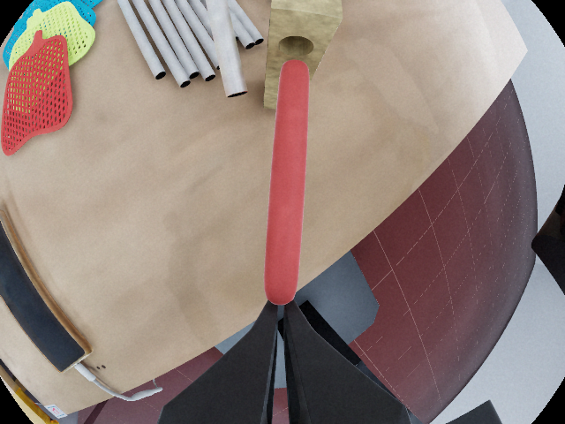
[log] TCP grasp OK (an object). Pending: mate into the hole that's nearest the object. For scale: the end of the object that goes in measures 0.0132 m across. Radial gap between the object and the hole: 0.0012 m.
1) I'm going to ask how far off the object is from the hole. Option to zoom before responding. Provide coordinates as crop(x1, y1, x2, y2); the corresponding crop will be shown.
crop(230, 0, 430, 200)
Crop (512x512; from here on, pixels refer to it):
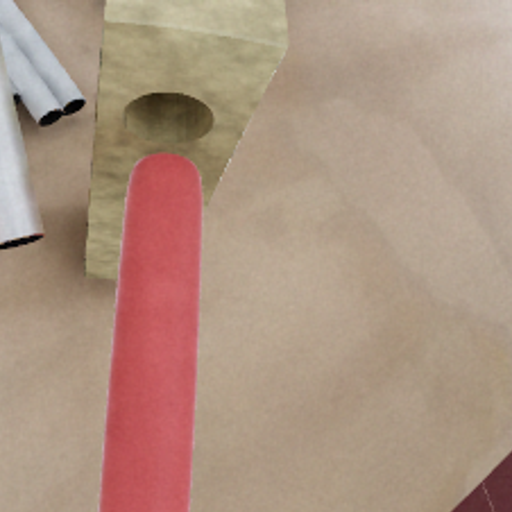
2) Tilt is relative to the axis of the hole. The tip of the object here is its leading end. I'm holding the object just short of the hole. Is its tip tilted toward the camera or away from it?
Away from the camera.
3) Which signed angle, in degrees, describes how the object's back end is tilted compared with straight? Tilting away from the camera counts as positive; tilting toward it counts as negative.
-4°
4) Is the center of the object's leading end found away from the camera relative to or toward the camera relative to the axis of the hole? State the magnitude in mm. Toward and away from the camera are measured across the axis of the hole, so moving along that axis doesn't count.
5 mm away
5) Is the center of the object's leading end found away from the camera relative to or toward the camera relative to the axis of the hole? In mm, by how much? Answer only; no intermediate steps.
5 mm away
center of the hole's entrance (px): [168, 119]
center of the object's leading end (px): [166, 170]
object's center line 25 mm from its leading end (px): [158, 293]
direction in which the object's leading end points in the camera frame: [0.07, -1.00, -0.01]
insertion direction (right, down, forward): [0.05, -1.00, -0.08]
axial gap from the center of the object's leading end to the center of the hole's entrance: 8 mm
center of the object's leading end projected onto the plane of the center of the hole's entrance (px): [167, 136]
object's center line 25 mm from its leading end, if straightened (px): [160, 296]
